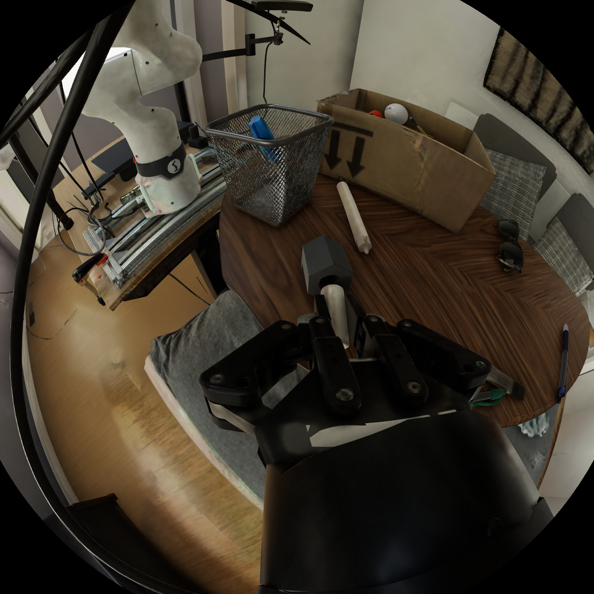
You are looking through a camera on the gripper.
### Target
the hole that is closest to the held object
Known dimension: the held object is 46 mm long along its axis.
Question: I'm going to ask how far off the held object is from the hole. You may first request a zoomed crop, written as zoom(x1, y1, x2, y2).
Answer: zoom(260, 250, 360, 350)
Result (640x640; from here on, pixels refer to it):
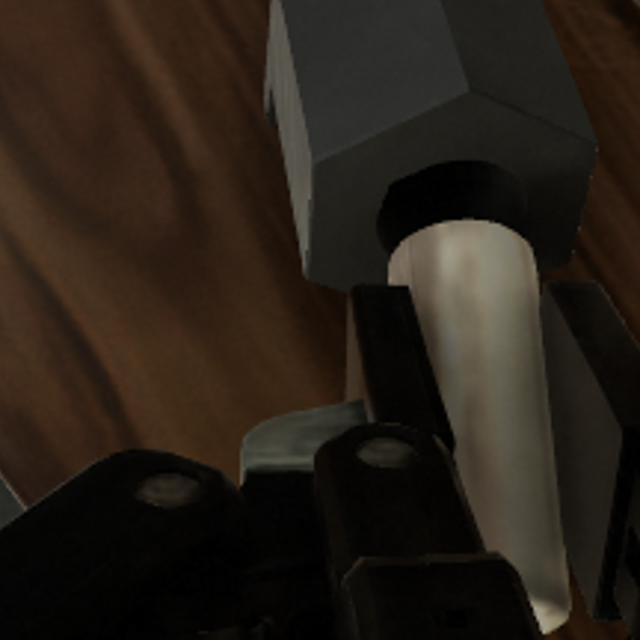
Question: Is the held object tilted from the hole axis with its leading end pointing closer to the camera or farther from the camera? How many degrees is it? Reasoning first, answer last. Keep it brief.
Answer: If it were straight, the held object would be seen about 48° from end-on
It's seen about 59° from end-on
Its rear end leans 59 - 48 = 11° farther from the camera, so its leading end points closer to the camera
So: 11 degrees closer
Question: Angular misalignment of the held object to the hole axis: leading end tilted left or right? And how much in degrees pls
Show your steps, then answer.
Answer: Leading end at [458, 254]
30 mm back along its center line: [478, 487]
If it were straight, that would be at [511, 458]
The difference has a component of 39.9 px left
At about 9.21 px/mm, that's 39.9 / 9.21 = 4.3 mm
Its rear end leans asin(4.3 / 30) = 8° that way, so its leading end points right
So: 8 degrees right
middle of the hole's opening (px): [450, 215]
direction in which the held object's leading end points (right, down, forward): [-0.01, -0.87, 0.50]
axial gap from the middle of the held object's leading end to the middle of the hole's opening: 6.3 mm
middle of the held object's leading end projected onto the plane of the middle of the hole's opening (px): [448, 217]
